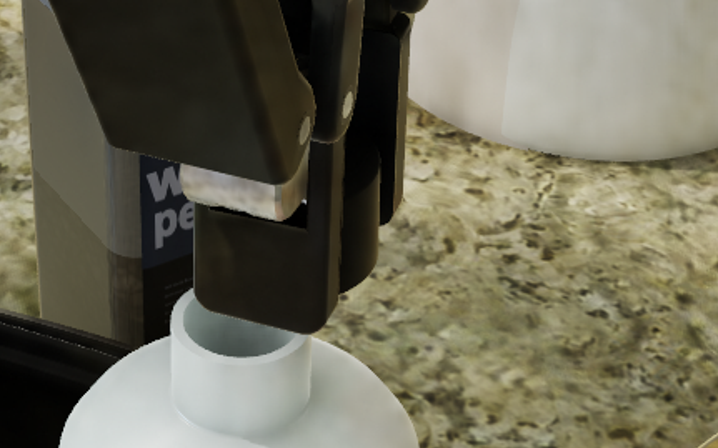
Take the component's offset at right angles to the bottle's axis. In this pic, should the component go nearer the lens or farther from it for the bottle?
Farther
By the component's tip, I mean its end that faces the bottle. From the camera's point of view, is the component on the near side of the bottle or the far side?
The near side.
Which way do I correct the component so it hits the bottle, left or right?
left
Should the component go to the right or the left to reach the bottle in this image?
The left
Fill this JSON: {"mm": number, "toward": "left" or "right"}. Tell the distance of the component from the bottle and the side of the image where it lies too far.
{"mm": 8.5, "toward": "right"}
